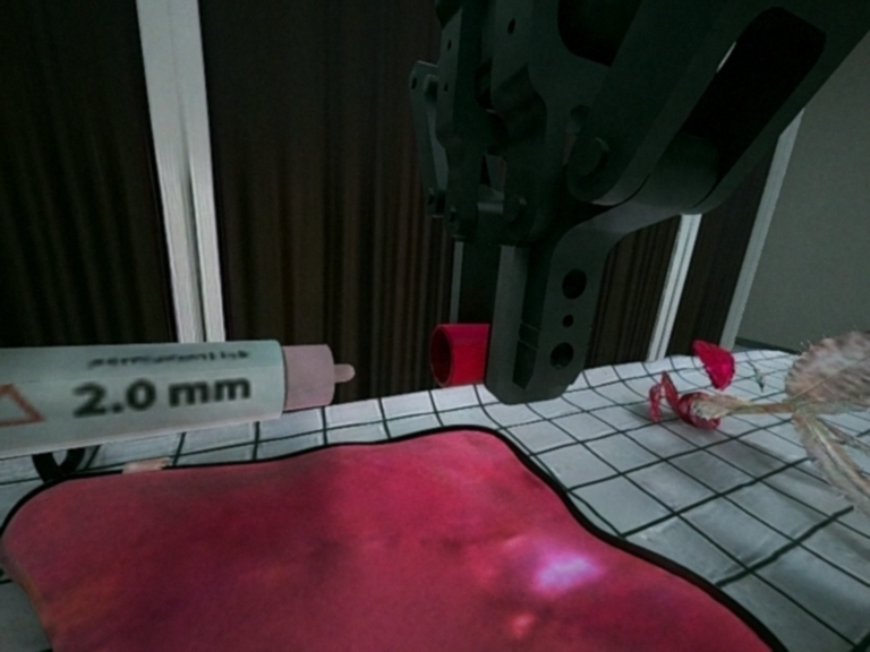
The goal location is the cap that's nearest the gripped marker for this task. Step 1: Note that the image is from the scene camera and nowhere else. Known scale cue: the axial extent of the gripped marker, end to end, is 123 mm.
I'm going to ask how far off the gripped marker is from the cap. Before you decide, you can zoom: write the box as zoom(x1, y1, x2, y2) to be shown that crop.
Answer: zoom(40, 122, 570, 652)
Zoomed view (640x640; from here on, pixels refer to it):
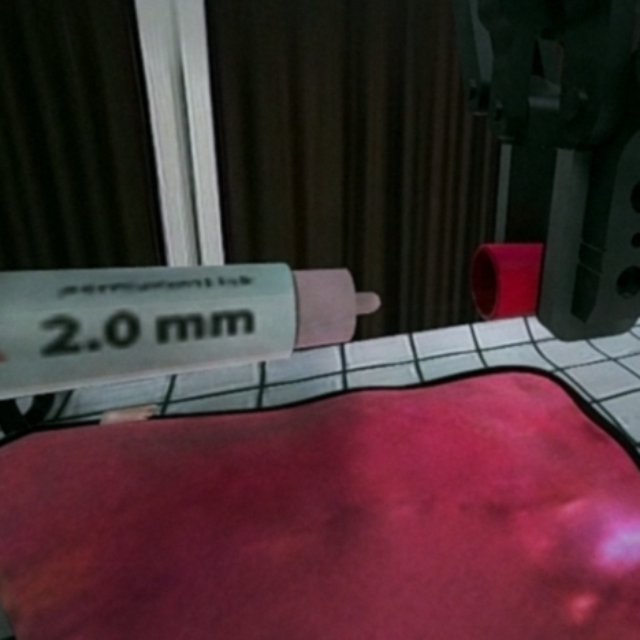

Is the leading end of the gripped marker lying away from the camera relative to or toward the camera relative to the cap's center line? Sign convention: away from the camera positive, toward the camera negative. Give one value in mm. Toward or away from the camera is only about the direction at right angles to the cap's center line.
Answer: -5

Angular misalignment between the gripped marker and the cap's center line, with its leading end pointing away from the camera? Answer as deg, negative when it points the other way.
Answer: +12

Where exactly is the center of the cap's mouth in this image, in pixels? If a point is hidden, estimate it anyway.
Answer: (483, 282)

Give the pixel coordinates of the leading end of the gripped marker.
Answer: (379, 301)

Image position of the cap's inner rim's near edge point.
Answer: (496, 281)

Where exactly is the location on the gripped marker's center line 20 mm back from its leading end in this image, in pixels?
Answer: (254, 312)

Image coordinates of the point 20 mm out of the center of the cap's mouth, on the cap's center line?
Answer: (390, 289)

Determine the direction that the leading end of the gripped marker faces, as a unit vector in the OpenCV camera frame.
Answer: [0.84, -0.01, 0.54]

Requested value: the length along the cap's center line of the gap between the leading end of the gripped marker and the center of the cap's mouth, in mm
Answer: 23

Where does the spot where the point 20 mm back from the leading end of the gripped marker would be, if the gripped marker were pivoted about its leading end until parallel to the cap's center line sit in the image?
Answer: (255, 312)

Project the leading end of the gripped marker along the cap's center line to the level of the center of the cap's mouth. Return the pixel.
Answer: (494, 291)

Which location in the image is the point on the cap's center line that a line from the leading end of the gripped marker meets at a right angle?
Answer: (374, 290)
